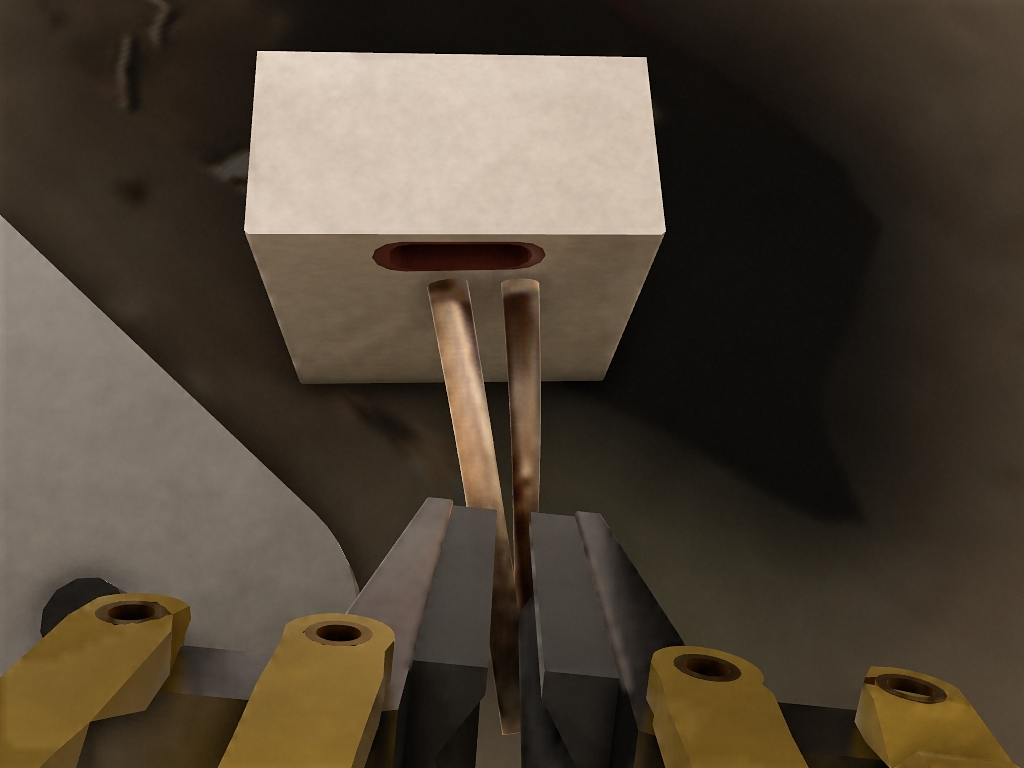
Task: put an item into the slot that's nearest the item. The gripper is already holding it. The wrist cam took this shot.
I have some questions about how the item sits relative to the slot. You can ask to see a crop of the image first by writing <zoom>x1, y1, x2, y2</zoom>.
<zoom>70, 110, 700, 740</zoom>
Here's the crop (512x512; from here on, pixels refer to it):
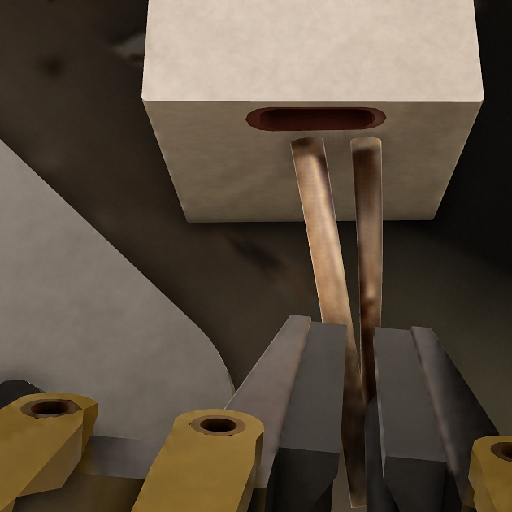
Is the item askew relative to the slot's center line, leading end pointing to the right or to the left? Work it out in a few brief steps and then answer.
Leading end at [335, 138]
50 mm back along its center line: [356, 339]
If it were straight, that would be at [341, 342]
The difference has a component of 15.0 px to the right
At about 4.59 px/mm, that's 15.0 / 4.59 = 3.3 mm
Its tail end leans asin(3.3 / 50) = 4° that way, so its leading end points to the left
So: Left
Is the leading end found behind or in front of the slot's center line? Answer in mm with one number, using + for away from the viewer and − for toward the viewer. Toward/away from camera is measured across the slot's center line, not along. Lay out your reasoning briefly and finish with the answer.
Leading end at [335, 138], slot at [316, 119]
Gap along the axis ≈ 1.6 mm
Pushed straight in, it lands at [335, 132]
Its miss has a component of 13.9 px away from the viewer
Scale that way ≈ 2.02 px/mm
Offset = 13.9 / 2.02 = 6.9 mm
So: 6.9
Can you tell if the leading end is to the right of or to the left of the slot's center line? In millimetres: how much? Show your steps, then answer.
Leading end at [335, 138], slot at [316, 119]
Gap along the axis ≈ 1.6 mm
Pushed straight in, it lands at [335, 132]
Its miss has a component of 18.7 px to the right
Scale that way ≈ 4.19 px/mm
Offset = 18.7 / 4.19 = 4.5 mm
So: Right, 4.5 mm
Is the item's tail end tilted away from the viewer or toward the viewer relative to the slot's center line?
Toward
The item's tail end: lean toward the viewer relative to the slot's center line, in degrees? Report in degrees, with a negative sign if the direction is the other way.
2
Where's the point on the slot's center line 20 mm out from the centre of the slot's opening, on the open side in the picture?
[317, 197]
